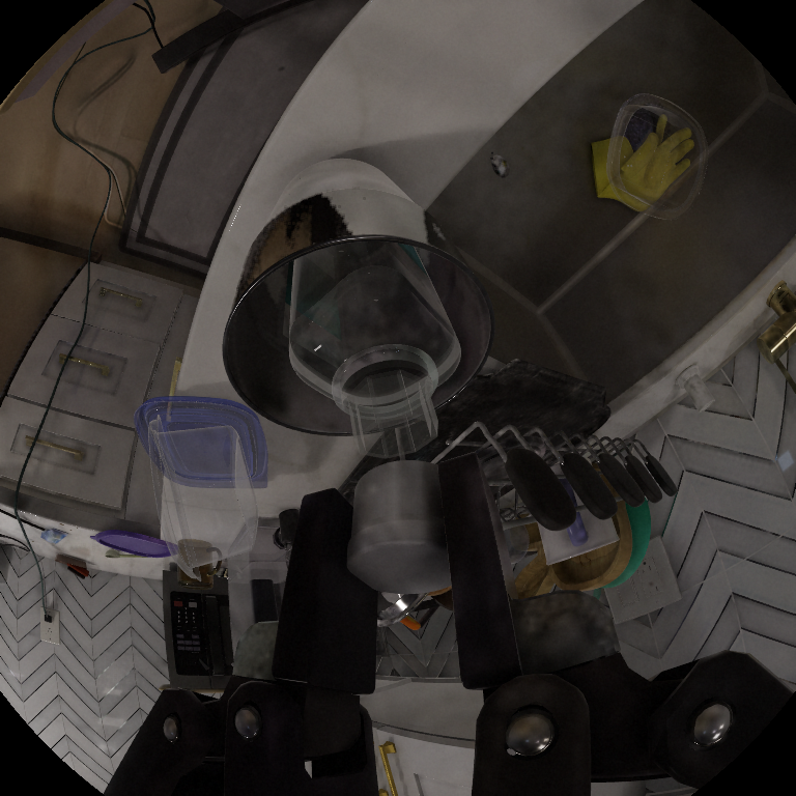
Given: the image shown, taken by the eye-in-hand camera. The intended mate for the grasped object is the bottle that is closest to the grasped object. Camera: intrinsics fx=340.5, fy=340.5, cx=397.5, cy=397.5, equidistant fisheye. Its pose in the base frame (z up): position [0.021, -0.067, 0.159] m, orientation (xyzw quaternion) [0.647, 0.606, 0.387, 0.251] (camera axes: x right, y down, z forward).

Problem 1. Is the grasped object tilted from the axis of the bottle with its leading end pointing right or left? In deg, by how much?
Right, 9°
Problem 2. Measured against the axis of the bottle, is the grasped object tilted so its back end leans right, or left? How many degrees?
Left, 9°
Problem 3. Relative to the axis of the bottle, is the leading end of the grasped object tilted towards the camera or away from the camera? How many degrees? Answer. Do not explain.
Away, 19°
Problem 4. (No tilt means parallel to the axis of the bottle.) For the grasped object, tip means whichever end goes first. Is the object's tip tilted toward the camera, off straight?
No.
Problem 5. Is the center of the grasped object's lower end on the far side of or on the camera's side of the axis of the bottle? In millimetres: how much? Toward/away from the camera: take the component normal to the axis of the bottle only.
Far side, 10 mm
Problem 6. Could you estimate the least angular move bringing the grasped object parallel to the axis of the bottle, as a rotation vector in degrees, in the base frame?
[-12, 18, 0]
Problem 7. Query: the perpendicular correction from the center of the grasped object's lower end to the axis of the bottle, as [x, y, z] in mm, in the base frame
[-10.1, -0.8, 0.0]
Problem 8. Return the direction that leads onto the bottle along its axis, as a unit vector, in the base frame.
[0.00, 0.00, -1.00]
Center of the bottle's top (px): x=397, y=438
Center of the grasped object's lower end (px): x=407, y=495
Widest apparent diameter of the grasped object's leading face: 106 px
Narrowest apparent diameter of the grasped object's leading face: 64 px
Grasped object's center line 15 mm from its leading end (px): x=409, y=555
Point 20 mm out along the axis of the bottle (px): x=419, y=532
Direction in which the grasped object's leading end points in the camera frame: [0.00, -0.59, 0.81]
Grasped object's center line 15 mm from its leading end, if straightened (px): x=423, y=561
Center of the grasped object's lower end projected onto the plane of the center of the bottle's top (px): x=399, y=459
